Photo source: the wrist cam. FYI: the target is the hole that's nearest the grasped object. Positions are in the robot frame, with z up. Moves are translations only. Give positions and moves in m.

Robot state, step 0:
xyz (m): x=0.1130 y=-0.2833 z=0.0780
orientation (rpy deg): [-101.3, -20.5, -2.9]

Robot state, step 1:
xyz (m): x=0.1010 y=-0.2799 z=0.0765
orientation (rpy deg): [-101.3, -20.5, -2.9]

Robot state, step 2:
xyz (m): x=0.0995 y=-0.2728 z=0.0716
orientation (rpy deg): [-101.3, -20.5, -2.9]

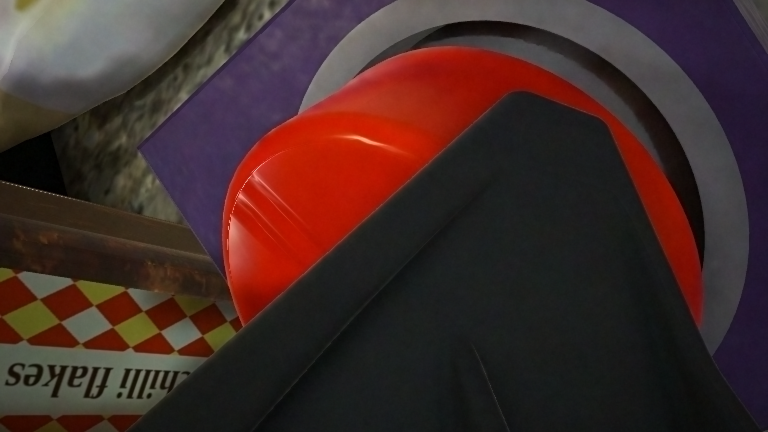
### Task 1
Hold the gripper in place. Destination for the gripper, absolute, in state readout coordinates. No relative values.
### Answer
x=0.0995 y=-0.2728 z=0.0716
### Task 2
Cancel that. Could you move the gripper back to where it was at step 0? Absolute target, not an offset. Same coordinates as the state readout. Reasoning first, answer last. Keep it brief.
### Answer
Now at x=0.0995 y=-0.2728 z=0.0716
Move by x=0.0135 y=-0.0105 z=0.0064
x: 0.0995 + 0.0135 = 0.1130
y: -0.2728 - 0.0105 = -0.2833
z: 0.0716 + 0.0064 = 0.0780
Final answer: x=0.1130 y=-0.2833 z=0.0780
